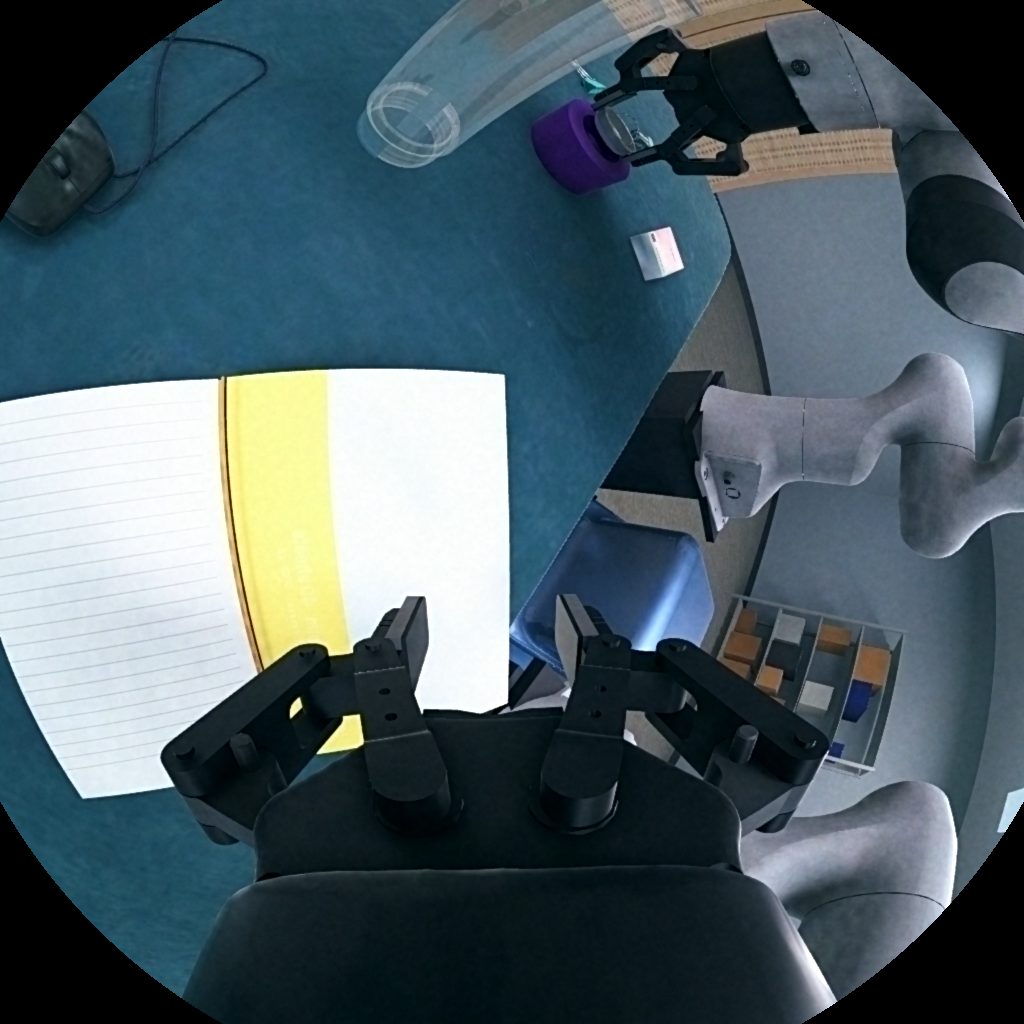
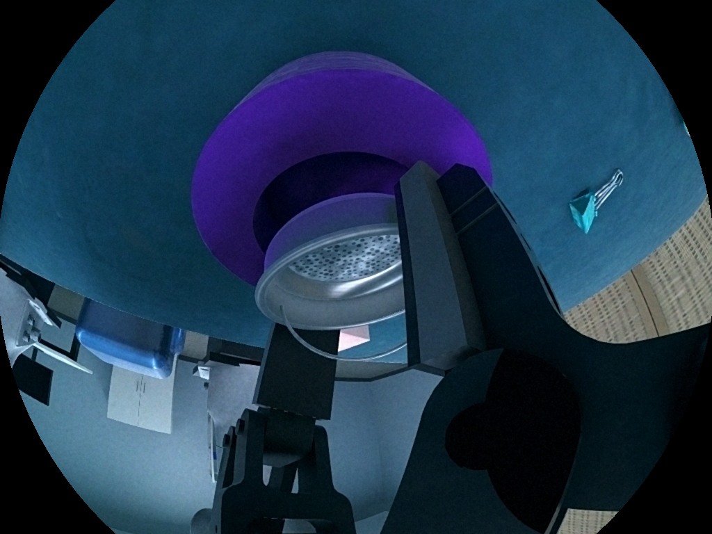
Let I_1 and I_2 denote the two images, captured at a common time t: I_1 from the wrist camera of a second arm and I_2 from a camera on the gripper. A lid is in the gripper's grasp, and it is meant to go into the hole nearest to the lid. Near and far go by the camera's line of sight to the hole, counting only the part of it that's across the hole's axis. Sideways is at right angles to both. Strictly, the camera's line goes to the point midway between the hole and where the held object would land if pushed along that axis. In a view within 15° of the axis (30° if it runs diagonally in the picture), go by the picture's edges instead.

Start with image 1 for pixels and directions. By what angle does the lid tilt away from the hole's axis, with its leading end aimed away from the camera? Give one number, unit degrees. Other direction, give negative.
-7
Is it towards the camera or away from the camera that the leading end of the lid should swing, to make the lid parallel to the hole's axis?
Away
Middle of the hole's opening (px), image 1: (602,138)
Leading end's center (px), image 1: (606,135)
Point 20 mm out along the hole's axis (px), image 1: (620,130)
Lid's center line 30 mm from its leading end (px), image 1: (636,123)
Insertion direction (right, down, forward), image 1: [-0.68, -0.12, 0.72]
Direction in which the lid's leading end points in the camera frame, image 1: [-0.75, -0.03, 0.66]
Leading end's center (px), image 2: (351,246)
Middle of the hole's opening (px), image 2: (345,234)
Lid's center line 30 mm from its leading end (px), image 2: (376,354)
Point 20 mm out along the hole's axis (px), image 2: (351,294)
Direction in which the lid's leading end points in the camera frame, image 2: [-0.19, -0.85, 0.50]
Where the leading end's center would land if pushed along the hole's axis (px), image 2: (350,233)
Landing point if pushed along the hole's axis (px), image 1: (601,137)
